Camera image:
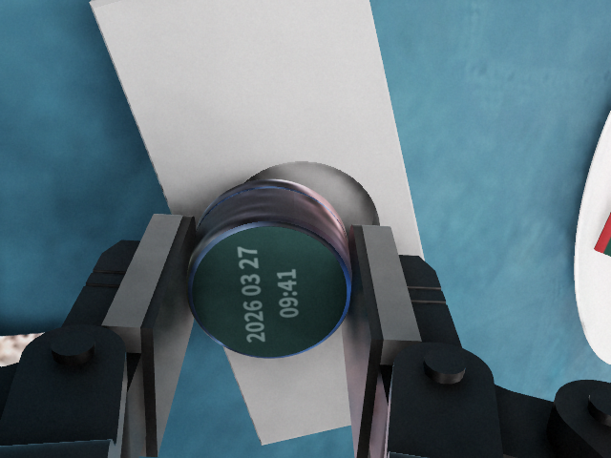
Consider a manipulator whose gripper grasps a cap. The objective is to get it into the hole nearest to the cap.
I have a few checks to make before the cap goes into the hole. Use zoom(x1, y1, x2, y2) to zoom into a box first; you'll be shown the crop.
zoom(70, 10, 450, 390)
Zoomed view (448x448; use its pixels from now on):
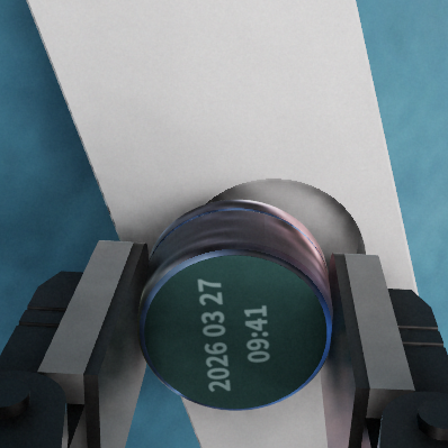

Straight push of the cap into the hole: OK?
No. Move the cap 5.6 mm right and 1.4 mm closer to the camera. Then slide it straight in.
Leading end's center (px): (237, 281)
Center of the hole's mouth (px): (272, 266)
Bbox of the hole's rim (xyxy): [177, 178, 365, 345]
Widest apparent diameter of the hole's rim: 188 px
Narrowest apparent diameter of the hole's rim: 165 px
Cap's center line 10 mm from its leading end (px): (236, 315)
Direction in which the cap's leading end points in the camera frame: [-0.03, -0.47, 0.88]
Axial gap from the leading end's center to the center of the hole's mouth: 2.1 mm
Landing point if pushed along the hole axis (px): (237, 275)
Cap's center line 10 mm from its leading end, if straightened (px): (237, 314)
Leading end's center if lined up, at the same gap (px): (272, 272)
